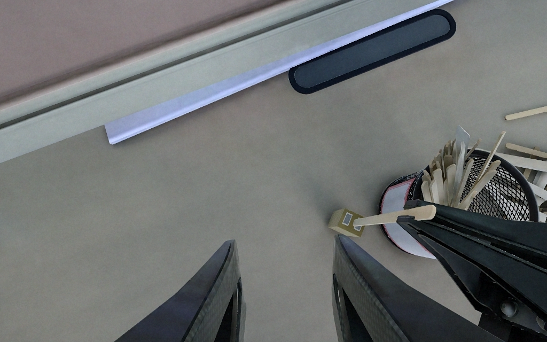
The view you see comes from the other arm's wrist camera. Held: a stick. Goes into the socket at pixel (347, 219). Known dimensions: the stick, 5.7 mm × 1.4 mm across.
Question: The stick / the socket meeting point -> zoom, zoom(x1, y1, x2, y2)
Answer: zoom(310, 170, 410, 270)
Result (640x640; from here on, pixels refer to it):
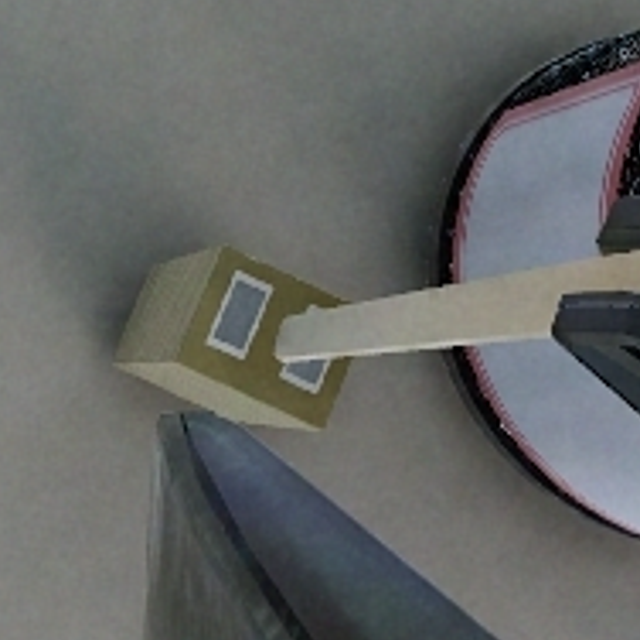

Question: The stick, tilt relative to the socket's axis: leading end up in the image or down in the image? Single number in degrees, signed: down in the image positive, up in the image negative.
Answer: +1
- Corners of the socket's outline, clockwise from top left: [237, 278], [267, 292], [242, 351], [212, 337]
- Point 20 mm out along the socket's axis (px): [275, 310]
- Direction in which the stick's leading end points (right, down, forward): [0.04, 0.20, 0.98]

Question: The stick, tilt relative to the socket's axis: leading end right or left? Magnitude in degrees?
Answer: Right, 1°
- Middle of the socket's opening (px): [239, 314]

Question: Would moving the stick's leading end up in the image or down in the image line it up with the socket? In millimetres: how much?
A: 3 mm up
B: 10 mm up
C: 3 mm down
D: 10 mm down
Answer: A
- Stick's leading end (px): [281, 340]

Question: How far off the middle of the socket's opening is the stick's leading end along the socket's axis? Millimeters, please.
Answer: Can't tell exactly from nearly end-on: probably 0 to 23 mm. A look from the side would settle it.

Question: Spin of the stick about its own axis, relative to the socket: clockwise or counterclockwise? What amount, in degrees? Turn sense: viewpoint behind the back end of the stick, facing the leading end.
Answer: Counterclockwise, 8°

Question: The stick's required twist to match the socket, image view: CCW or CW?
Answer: CW
